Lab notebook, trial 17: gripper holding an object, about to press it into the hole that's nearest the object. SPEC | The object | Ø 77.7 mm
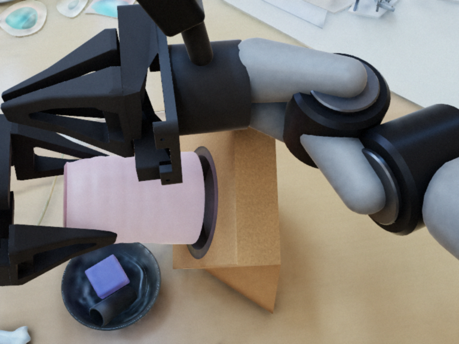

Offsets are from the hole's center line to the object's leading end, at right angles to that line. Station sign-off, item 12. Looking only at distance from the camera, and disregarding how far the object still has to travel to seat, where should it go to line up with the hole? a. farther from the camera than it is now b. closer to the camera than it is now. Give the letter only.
b

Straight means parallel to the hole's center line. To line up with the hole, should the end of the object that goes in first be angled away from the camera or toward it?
away

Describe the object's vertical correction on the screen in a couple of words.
Move it down

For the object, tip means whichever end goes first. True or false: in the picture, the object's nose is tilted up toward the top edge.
True

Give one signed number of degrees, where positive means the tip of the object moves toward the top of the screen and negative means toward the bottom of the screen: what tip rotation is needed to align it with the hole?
-2.1

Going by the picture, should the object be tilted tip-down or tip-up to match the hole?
tip-down
